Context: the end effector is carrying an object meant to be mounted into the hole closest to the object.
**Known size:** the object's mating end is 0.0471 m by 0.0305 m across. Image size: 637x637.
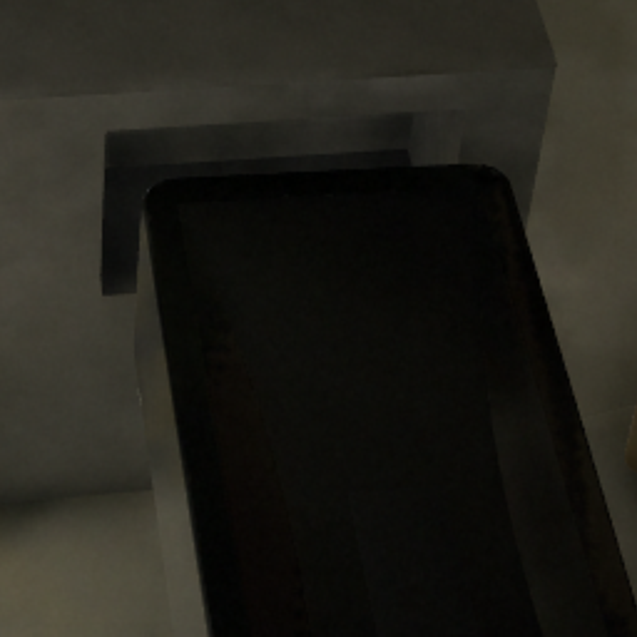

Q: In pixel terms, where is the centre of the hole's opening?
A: x=279, y=204
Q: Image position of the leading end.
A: x=313, y=252
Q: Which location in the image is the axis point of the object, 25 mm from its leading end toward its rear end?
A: x=344, y=397
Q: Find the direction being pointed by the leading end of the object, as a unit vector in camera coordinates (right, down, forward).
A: [-0.15, -0.69, 0.71]
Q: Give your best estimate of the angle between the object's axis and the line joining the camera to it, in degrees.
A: 47°
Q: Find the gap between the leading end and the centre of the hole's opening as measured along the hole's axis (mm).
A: 14.0 mm
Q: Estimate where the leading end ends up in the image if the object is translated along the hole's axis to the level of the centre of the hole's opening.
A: x=296, y=177
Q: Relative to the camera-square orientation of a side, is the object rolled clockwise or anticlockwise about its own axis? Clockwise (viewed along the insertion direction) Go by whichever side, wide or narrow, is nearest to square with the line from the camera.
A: Clockwise
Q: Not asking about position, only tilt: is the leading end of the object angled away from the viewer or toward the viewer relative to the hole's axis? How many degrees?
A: Away, 1°
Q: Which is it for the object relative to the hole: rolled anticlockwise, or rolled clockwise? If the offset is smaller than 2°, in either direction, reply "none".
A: none
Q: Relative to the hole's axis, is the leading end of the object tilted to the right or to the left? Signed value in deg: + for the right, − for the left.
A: 0
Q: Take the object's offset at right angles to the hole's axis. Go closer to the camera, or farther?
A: Farther.
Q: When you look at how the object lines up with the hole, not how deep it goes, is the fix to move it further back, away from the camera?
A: Yes
